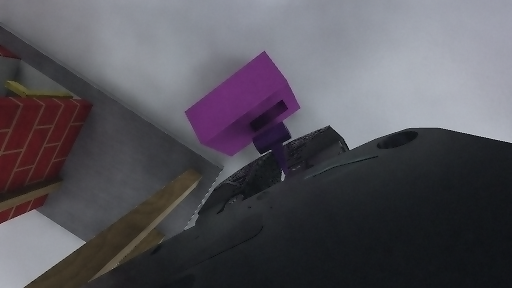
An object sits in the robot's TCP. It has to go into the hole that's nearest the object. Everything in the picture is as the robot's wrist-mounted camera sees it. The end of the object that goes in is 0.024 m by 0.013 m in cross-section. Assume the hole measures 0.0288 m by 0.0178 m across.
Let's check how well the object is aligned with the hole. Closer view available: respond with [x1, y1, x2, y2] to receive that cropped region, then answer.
[230, 70, 330, 170]
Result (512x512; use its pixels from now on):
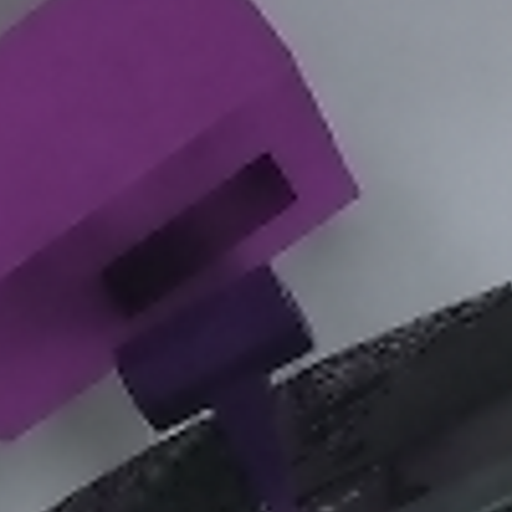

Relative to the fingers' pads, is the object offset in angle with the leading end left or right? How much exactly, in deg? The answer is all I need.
0°

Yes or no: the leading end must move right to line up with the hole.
Yes

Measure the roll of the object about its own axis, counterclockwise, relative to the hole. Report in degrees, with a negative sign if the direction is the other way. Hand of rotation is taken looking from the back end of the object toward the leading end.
2

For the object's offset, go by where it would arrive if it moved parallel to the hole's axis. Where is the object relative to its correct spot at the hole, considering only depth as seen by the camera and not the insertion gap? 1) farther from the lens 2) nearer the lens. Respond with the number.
1

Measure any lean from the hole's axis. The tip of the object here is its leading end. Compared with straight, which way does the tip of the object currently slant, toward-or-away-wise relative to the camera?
Toward the camera

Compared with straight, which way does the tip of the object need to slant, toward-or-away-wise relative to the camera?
Away from the camera

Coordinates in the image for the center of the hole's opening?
(193, 241)

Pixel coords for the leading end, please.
(192, 306)

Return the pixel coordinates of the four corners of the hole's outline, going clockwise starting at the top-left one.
(79, 285), (268, 149), (299, 200), (127, 322)

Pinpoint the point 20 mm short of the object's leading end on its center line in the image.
(264, 437)

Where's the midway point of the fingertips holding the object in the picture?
(273, 444)

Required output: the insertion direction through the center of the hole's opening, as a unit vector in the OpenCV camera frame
[-0.48, -0.79, 0.37]

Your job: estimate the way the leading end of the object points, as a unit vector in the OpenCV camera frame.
[-0.48, -0.87, 0.06]

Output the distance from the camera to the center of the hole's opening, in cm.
17.1 cm

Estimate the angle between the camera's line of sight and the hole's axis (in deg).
65°

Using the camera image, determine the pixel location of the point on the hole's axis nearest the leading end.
(212, 270)

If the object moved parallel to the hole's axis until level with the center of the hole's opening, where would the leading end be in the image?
(173, 277)
